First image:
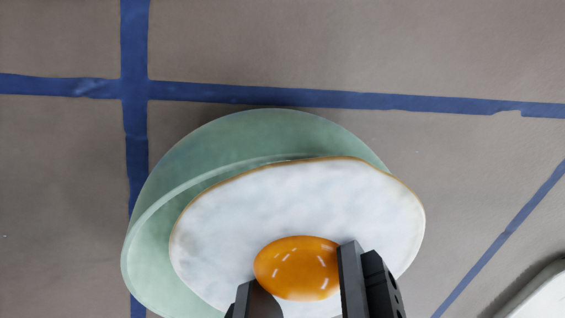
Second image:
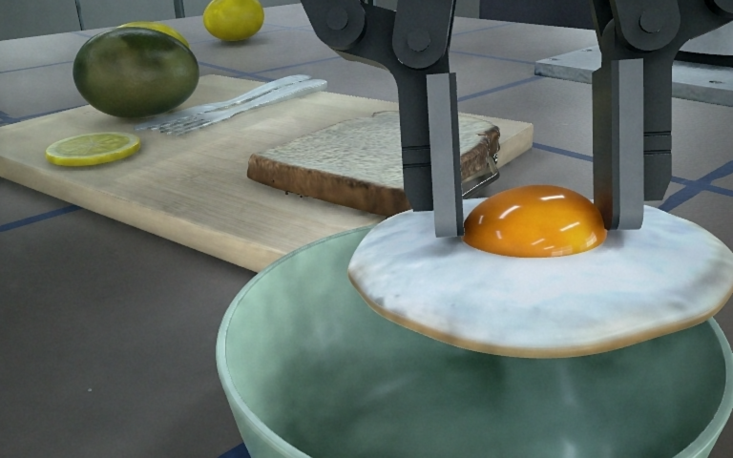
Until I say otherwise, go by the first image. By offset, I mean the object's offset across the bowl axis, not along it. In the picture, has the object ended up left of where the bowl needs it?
No
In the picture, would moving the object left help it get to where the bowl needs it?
Yes
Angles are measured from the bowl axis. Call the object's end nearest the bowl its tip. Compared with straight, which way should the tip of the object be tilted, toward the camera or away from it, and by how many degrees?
Toward the camera, 4°
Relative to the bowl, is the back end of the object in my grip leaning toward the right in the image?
No
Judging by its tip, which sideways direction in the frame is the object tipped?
Right
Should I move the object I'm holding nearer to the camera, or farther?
I should move it farther.
